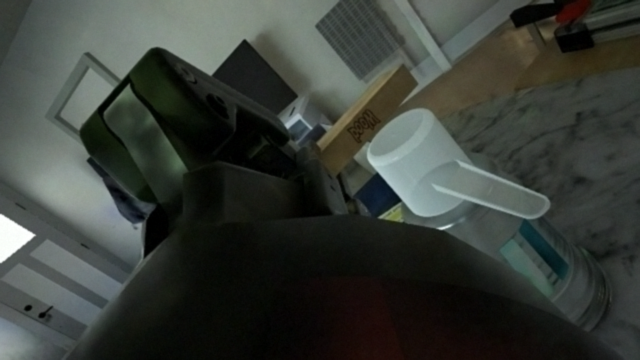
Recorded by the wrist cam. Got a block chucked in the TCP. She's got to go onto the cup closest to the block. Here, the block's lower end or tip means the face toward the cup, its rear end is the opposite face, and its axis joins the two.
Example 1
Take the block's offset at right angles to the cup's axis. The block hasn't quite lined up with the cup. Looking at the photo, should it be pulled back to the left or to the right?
It should be pulled back to the right.

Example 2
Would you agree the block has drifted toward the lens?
Yes

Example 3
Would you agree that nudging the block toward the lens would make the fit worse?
Yes

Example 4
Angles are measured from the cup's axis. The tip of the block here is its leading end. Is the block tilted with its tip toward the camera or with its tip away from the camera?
It's tilted 4° with its tip toward the camera.

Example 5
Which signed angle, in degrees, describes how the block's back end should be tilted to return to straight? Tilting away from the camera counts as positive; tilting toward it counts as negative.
-4°

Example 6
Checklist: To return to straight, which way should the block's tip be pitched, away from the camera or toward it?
The tip should be pitched 4° away from the camera.
